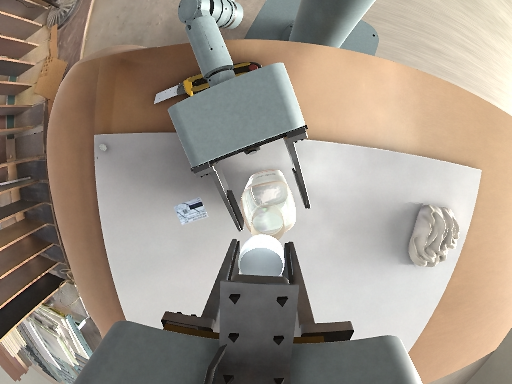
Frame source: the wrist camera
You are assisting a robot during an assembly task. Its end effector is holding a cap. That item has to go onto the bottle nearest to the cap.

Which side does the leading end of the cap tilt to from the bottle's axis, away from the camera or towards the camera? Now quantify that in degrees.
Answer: towards, 0.9°

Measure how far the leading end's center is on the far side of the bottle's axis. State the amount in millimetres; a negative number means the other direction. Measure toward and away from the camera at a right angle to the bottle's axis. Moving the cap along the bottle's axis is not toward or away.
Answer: 13.0

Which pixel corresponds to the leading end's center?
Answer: (262, 253)

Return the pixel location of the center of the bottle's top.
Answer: (267, 228)

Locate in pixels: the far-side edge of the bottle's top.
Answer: (267, 243)

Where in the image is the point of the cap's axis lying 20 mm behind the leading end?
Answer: (261, 266)

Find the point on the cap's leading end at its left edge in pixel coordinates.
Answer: (240, 252)

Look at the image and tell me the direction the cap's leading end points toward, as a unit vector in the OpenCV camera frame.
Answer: [0.06, -0.25, 0.97]

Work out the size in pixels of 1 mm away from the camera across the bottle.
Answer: 1.0

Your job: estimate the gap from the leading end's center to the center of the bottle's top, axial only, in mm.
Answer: 26.6 mm

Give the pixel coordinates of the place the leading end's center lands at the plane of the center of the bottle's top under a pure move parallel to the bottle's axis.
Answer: (262, 240)

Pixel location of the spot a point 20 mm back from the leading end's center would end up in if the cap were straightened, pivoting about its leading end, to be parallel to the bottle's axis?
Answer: (261, 265)

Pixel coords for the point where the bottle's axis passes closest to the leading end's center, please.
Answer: (267, 240)

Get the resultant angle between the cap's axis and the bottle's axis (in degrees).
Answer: 0.9°
